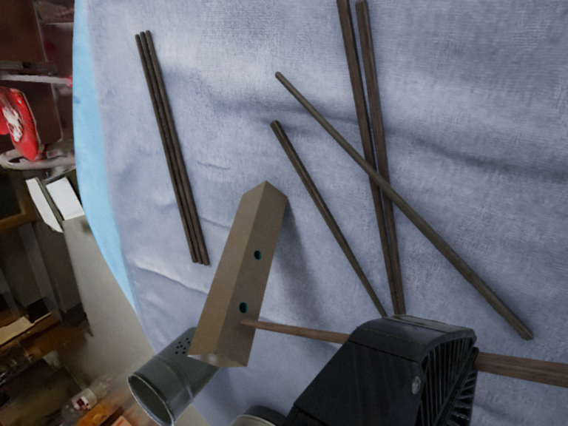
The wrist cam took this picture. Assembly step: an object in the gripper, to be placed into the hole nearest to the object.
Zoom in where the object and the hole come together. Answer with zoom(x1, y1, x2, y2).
zoom(200, 280, 300, 380)
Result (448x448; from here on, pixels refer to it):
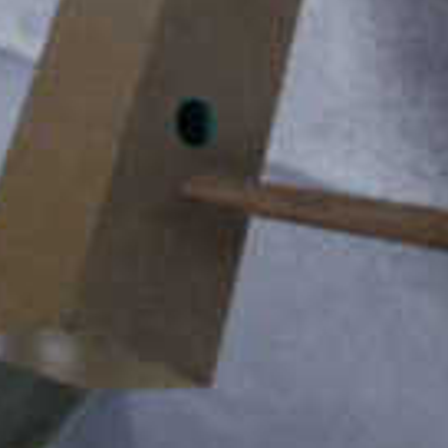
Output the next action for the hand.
Swing the object's back end 13° up in the image and 5° toward the camera, pivoting on its leading end. Shift the object 8.9 mm up in the image and 5.3 mm away from the camera. Then guide it straight in.
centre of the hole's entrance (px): (195, 122)
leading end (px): (191, 187)
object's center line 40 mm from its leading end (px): (408, 223)
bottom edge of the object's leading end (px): (191, 204)
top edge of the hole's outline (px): (191, 98)
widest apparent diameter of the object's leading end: 34 px
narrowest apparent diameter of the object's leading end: 23 px
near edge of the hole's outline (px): (176, 126)
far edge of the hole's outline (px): (213, 119)
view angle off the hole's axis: 37°
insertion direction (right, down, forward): [-0.68, 0.32, 0.66]
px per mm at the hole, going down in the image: 6.9
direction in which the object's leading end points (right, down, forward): [-0.77, 0.10, 0.63]
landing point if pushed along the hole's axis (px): (175, 190)
